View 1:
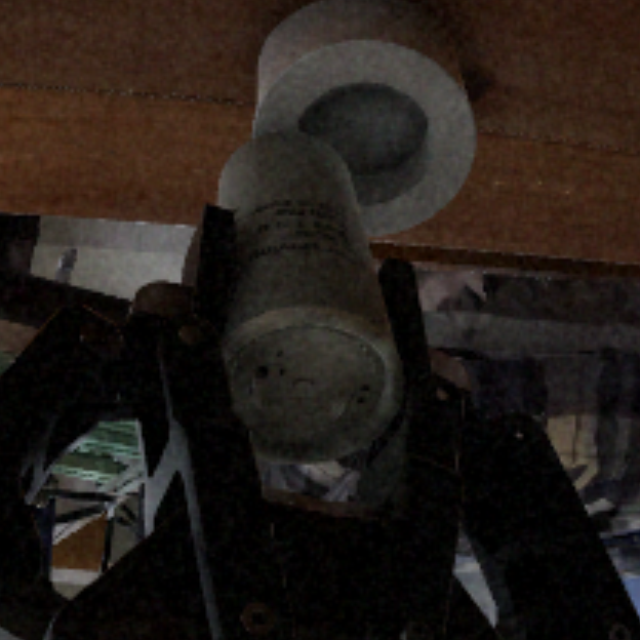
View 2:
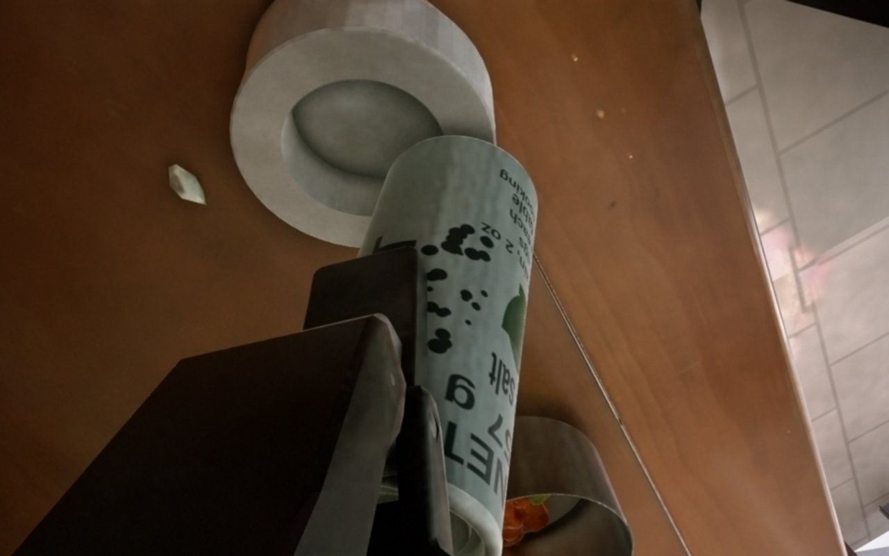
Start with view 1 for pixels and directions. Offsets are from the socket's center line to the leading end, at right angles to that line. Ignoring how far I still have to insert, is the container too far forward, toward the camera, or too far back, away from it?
It's too far back.

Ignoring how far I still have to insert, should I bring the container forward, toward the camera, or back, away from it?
I should bring it forward.

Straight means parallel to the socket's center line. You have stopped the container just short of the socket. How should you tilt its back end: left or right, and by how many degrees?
Left, 6.3°

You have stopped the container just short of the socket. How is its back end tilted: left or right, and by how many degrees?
Right, 6.3°

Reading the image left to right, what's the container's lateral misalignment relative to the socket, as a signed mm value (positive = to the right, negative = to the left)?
-24 mm

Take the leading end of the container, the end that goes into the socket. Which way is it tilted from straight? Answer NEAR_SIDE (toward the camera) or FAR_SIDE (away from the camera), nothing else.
FAR_SIDE

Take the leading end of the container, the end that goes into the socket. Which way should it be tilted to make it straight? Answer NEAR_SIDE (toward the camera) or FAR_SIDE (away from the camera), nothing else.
NEAR_SIDE
